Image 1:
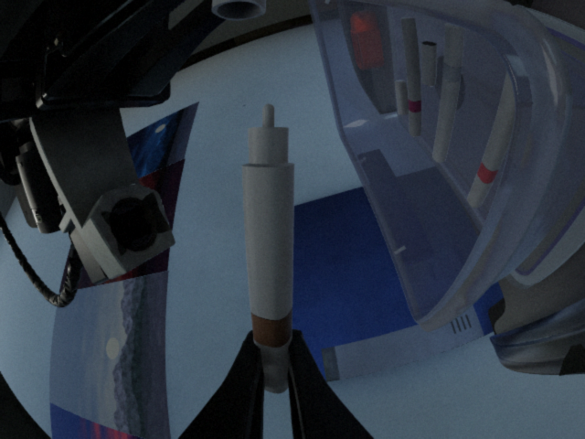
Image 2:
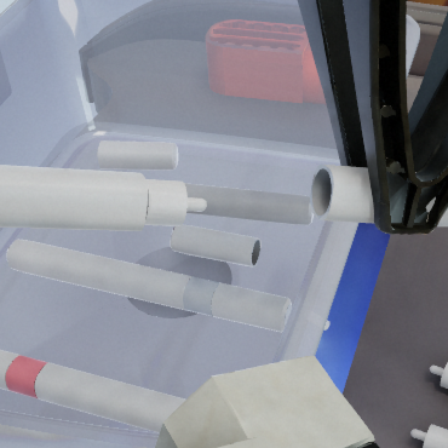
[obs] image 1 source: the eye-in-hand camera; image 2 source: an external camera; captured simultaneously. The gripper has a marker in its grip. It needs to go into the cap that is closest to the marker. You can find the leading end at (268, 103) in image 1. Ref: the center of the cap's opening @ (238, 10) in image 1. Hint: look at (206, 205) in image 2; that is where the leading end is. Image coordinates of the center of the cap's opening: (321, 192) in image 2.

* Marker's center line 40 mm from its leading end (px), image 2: (29, 197)
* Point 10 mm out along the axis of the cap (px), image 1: (237, 44)
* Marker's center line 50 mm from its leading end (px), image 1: (270, 280)
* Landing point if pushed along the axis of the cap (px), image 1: (269, 12)
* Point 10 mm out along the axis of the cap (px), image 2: (281, 189)
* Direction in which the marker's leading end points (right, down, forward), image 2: [0.93, 0.03, 0.38]
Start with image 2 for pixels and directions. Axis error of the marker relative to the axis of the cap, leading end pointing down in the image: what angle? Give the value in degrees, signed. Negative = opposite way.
-1
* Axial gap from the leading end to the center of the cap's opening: 25.7 mm
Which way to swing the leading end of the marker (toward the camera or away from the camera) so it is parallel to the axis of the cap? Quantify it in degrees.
Toward, 2°
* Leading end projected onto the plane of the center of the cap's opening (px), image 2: (309, 211)
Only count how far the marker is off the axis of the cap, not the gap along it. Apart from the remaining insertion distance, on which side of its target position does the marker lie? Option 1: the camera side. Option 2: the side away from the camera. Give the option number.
2
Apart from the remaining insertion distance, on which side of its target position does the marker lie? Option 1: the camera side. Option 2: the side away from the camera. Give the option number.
2
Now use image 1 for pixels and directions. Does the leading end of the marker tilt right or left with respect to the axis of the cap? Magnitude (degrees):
Right, 1°
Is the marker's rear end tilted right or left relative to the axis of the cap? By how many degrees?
Left, 1°
